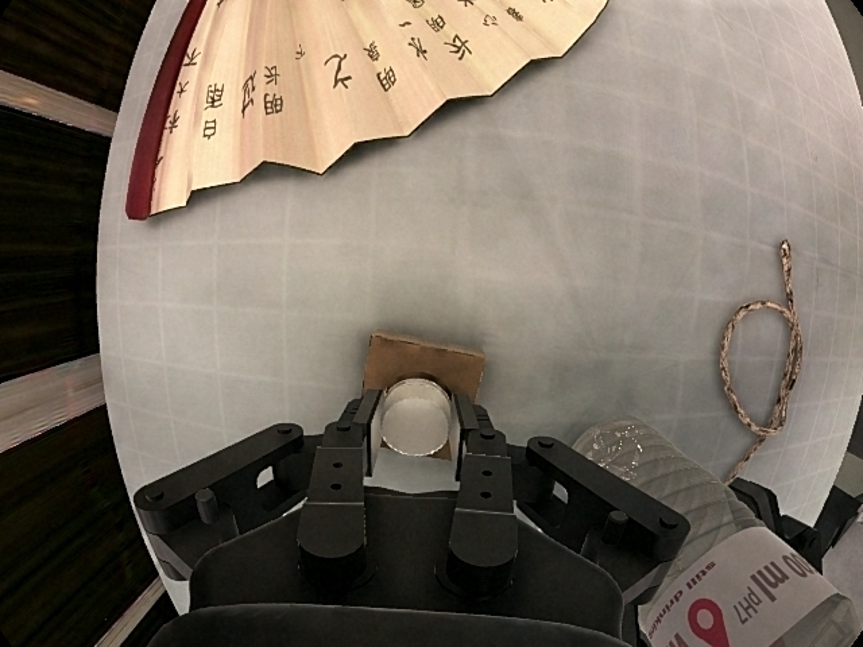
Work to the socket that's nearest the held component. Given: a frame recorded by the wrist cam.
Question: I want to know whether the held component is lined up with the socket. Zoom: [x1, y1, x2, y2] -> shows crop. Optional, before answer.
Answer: [330, 300, 480, 450]
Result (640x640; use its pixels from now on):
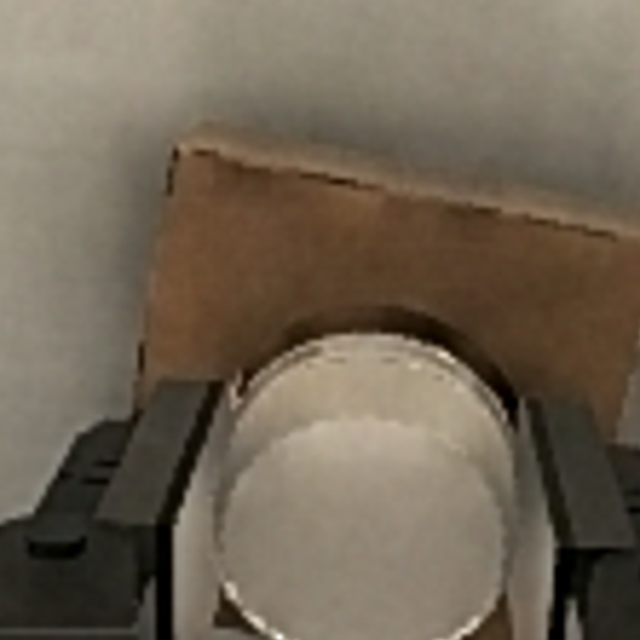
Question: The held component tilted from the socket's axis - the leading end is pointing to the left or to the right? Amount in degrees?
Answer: left, 2°
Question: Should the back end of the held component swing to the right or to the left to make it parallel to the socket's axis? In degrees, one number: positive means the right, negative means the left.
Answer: -2
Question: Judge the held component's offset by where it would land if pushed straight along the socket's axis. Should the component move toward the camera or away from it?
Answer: away
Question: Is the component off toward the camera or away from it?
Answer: toward
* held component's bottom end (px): [370, 474]
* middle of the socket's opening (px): [374, 451]
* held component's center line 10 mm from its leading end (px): [367, 512]
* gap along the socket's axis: 11 mm
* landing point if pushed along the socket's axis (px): [377, 438]
